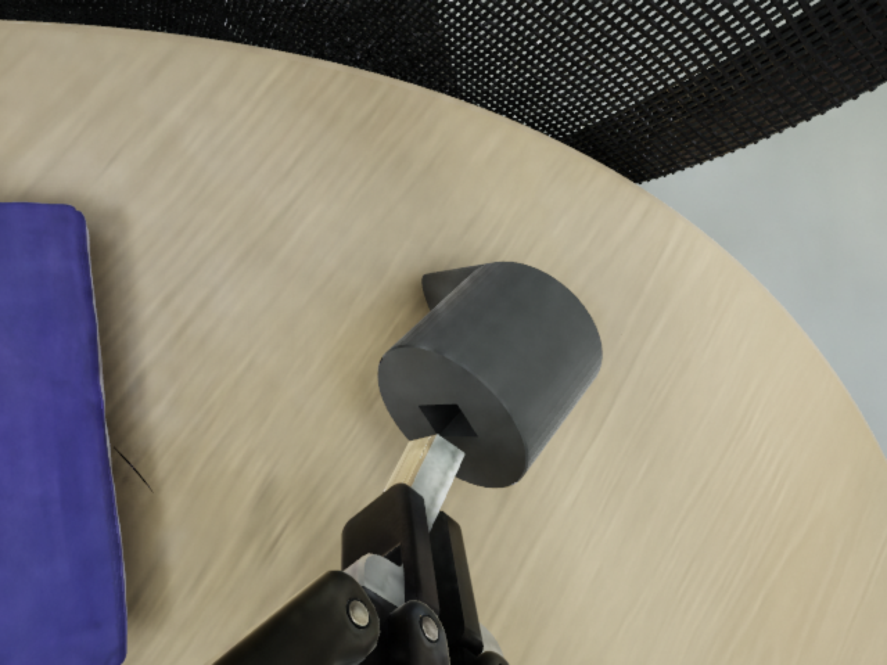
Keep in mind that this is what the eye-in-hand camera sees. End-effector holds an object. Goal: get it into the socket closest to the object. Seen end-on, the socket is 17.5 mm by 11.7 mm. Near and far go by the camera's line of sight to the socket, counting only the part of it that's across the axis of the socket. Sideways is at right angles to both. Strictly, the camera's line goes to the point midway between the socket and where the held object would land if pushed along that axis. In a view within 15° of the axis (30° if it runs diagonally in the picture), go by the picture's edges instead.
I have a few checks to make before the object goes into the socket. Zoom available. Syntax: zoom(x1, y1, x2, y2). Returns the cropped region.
zoom(400, 370, 540, 510)
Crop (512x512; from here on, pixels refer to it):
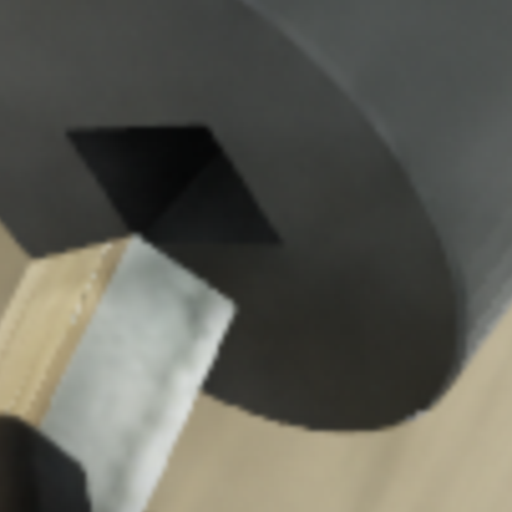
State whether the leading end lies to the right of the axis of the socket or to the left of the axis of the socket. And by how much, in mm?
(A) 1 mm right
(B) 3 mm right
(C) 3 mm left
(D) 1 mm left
B
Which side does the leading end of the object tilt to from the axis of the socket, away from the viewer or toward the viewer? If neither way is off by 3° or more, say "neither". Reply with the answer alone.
Toward
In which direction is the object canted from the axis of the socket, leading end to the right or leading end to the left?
Left
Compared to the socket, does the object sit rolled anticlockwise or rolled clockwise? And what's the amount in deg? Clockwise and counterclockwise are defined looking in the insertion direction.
Anticlockwise, 12°
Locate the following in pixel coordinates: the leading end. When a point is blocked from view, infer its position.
(132, 279)
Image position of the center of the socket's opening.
(171, 186)
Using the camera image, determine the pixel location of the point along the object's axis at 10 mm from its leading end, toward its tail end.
(76, 395)
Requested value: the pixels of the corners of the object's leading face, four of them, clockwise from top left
(32, 257), (137, 228), (238, 302), (128, 326)
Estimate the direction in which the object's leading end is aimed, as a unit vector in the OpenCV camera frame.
[0.40, -0.76, 0.51]
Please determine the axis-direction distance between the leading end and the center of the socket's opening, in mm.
8 mm
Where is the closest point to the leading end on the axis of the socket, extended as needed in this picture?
(107, 257)
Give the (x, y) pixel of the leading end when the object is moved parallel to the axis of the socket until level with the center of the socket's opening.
(196, 207)
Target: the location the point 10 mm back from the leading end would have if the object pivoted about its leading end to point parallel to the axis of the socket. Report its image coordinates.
(51, 371)
